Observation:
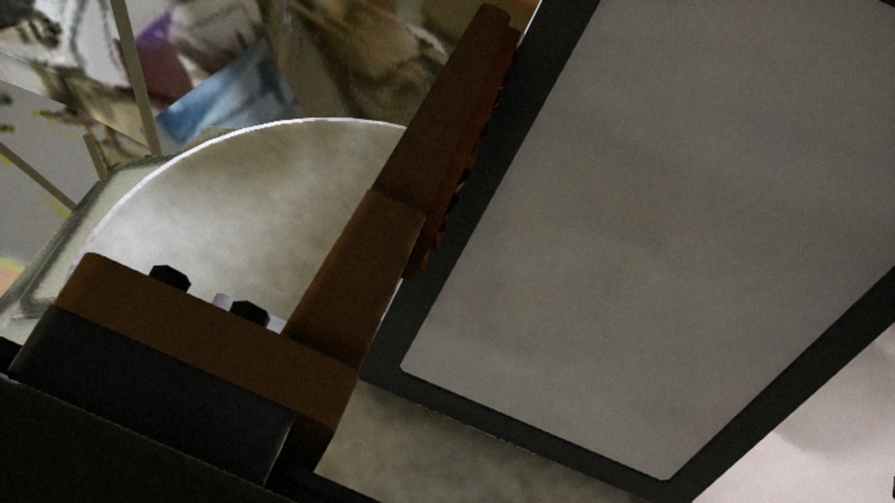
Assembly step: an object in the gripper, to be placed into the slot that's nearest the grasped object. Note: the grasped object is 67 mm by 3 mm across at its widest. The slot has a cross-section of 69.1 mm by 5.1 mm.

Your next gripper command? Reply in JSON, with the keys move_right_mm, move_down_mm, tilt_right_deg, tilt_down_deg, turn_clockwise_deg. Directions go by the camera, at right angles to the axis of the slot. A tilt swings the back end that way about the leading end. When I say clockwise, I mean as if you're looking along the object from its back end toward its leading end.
{"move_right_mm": -26.6, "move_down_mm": -10.8, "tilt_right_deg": -2, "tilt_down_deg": 9, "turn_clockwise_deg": 0}
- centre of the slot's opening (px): (381, 375)
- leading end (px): (519, 440)
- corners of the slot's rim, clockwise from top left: (217, 291), (549, 434), (543, 458), (206, 313)
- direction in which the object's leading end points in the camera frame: [-0.33, 0.61, 0.72]
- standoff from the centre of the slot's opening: 2.1 mm
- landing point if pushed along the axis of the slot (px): (515, 444)
